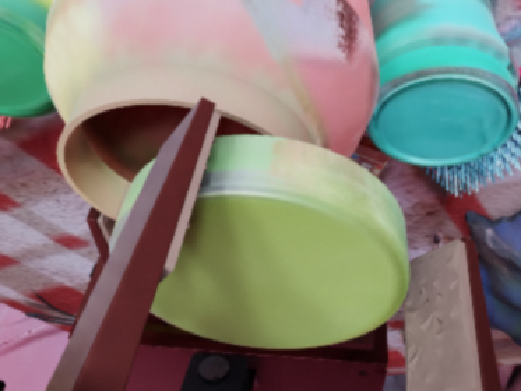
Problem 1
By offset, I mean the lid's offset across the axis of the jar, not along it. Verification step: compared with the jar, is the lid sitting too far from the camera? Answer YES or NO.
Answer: YES

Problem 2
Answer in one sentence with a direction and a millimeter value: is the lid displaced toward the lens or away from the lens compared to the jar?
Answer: It is displaced 2.9 mm away from the lens.

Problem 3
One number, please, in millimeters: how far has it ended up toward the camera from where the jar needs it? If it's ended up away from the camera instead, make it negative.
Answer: -2.9 mm

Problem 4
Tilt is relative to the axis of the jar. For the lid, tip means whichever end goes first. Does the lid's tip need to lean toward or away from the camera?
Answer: It needs to lean toward the camera.

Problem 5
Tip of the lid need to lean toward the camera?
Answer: Yes

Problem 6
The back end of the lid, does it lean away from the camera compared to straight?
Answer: No

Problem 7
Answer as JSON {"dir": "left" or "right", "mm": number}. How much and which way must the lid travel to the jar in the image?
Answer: {"dir": "left", "mm": 26.0}
